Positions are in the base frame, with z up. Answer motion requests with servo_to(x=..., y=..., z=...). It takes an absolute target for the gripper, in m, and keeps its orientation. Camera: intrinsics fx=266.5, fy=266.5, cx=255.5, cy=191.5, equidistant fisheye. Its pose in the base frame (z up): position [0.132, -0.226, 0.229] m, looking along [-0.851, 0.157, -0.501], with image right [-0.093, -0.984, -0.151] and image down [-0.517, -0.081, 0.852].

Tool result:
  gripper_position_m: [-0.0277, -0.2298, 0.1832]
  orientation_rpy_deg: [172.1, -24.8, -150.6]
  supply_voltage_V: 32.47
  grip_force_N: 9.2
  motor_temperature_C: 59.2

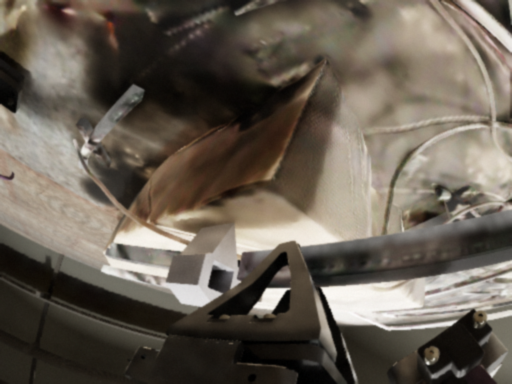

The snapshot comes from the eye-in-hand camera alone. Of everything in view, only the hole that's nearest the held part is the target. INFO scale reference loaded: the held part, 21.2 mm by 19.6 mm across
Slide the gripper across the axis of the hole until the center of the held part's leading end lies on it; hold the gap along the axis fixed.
servo_to(x=-0.0325, y=-0.2328, z=0.1873)

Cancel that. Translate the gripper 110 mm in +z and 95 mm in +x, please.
servo_to(x=0.0673, y=-0.2298, z=0.2932)
